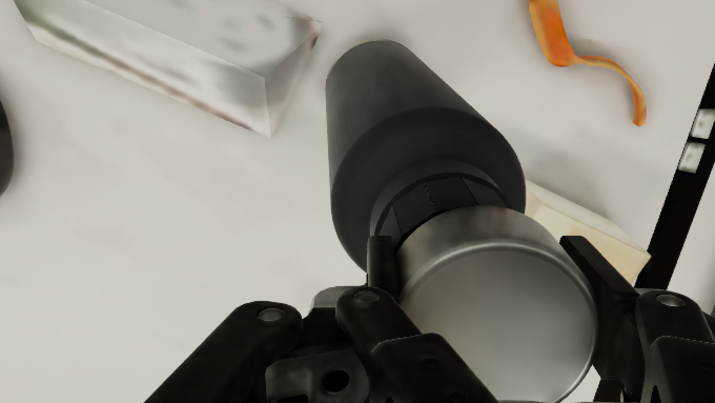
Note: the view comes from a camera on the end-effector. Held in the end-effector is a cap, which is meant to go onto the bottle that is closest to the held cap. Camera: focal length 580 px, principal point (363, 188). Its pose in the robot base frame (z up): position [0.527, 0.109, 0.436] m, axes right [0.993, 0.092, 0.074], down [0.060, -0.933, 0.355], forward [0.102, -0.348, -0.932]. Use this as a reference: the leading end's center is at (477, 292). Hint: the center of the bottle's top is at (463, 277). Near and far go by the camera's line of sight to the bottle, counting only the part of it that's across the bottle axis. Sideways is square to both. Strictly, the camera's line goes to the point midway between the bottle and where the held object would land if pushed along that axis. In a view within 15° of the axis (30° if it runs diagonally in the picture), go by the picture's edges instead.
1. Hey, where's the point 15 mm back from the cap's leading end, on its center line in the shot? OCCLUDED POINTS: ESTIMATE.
(487, 320)
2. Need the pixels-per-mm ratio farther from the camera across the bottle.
3.1
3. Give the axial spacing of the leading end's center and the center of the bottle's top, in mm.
5.5
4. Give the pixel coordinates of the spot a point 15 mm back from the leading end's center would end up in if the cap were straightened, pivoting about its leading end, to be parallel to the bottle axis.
(493, 323)
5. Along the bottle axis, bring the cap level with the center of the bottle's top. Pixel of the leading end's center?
(472, 281)
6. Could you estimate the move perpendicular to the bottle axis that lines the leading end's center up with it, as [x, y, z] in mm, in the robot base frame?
[-3.0, 1.2, 0.0]
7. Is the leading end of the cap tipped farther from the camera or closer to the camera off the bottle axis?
Farther
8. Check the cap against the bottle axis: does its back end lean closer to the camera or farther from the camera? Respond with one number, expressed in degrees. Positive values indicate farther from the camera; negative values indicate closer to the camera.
-6
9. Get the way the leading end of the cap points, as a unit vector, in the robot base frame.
[0.11, -0.06, -0.99]
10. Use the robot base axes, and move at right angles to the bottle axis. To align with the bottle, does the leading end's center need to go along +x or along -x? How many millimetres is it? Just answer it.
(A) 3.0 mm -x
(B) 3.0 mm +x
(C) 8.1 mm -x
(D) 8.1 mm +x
A
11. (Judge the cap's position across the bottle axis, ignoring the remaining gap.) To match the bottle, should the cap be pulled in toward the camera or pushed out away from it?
Pulled in
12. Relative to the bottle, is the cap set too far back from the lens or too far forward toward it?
Too far back from the lens, 2.6 mm.
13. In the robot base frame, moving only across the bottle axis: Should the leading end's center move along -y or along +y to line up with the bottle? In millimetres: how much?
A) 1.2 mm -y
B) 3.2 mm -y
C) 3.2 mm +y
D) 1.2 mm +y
D
